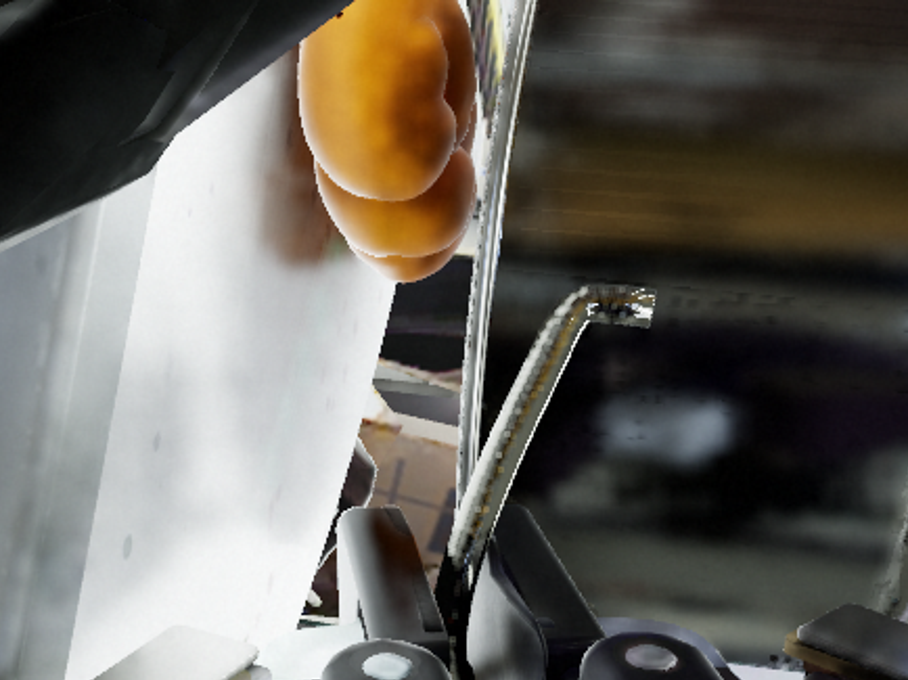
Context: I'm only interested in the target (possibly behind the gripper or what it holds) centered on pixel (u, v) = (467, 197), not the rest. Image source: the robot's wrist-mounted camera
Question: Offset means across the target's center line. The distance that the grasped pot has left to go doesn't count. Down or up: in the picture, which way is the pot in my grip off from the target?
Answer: down
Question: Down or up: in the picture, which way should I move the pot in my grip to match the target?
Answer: up
